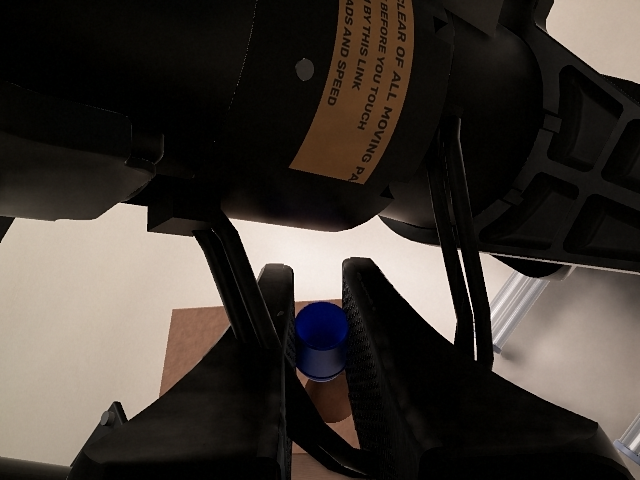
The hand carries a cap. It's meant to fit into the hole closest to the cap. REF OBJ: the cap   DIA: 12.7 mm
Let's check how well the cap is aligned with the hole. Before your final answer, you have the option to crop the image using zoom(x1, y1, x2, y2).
zoom(300, 280, 500, 480)
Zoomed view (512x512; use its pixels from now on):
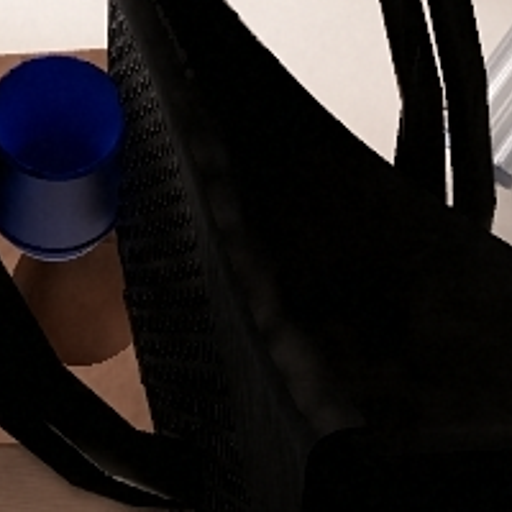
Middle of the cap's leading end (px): (53,209)
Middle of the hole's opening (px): (81,290)
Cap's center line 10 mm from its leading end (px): (55,153)
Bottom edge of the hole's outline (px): (81,365)
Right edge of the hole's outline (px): (153,286)
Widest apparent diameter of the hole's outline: 149 px
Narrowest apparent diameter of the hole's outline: 142 px
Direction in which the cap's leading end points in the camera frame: [-0.01, 0.63, 0.78]
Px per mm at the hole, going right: 8.3
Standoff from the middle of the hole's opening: 49 mm
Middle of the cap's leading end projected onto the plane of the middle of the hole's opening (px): (133,337)
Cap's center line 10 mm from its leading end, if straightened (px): (30,172)
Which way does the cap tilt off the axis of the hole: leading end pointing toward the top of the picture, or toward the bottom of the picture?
Down
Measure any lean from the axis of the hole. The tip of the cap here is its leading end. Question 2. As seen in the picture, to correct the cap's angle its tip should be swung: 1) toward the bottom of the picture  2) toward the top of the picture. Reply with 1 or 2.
2
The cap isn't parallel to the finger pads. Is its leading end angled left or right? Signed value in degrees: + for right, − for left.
0
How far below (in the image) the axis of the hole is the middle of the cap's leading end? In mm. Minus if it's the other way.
6
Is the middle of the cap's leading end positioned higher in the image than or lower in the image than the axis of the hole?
Lower
